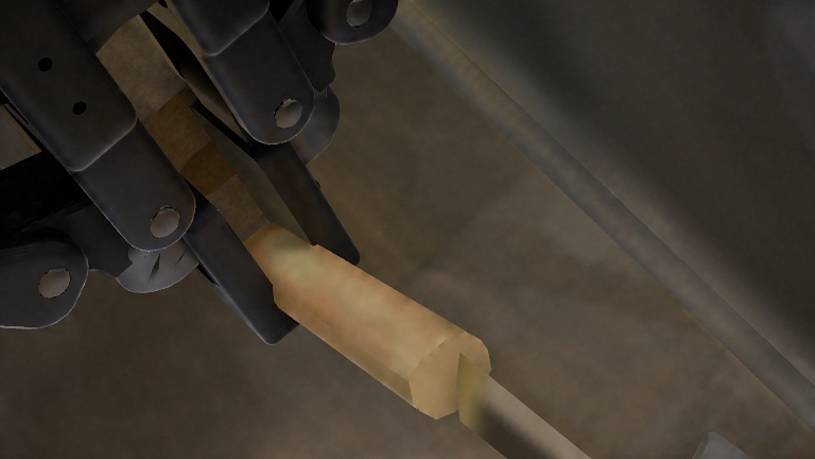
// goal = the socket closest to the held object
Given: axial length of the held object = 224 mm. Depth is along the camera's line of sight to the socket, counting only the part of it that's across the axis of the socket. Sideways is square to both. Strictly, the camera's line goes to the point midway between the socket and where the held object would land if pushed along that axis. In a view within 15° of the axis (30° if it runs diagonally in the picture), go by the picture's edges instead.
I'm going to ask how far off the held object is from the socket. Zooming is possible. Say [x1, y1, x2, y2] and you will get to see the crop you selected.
[90, 59, 490, 459]
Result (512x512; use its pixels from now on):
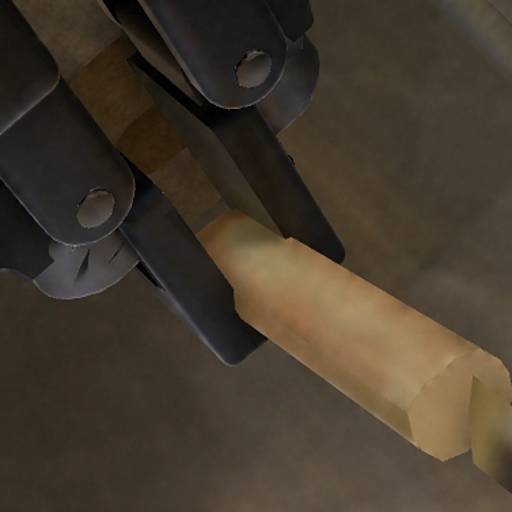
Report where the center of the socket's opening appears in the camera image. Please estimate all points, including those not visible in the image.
(159, 135)
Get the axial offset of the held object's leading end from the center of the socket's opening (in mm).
17.8
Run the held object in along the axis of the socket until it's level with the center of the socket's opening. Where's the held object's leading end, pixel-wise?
(155, 180)
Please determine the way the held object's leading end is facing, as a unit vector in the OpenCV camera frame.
[-0.43, -0.23, 0.87]
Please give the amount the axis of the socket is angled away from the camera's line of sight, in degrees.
52
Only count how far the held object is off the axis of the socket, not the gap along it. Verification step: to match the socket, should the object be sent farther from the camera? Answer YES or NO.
NO
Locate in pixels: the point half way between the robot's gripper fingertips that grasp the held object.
(251, 276)
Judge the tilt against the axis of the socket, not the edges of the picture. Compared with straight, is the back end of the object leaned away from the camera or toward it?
Toward the camera
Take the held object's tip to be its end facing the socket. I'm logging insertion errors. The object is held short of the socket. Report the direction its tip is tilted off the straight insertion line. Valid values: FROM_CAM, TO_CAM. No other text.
FROM_CAM
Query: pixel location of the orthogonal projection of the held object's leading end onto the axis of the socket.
(232, 205)
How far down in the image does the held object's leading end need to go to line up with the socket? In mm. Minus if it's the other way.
-5.1
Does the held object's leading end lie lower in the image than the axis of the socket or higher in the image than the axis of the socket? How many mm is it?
5.1 mm lower
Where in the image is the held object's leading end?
(226, 250)
